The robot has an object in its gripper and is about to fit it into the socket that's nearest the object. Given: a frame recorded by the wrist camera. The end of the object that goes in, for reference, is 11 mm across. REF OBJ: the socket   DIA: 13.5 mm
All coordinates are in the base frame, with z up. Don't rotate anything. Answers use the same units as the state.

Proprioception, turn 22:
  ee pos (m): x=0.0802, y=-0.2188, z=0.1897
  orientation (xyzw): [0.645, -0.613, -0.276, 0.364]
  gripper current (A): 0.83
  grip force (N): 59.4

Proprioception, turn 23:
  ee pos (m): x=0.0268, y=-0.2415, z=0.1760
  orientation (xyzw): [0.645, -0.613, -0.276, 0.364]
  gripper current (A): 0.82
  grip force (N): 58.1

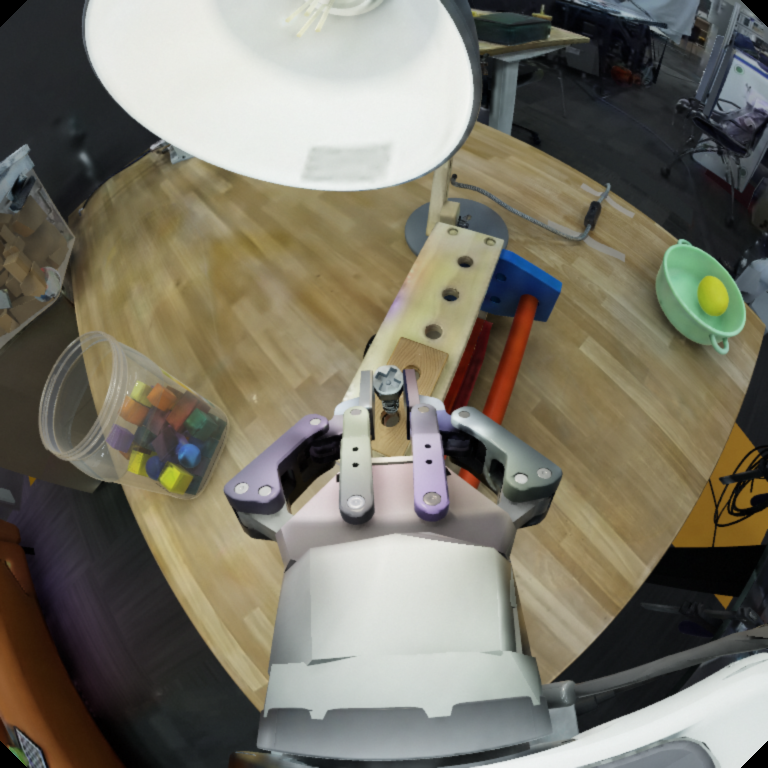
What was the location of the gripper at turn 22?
x=0.0802, y=-0.2188, z=0.1897
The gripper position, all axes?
x=0.0268, y=-0.2415, z=0.1760
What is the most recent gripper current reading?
0.82 A
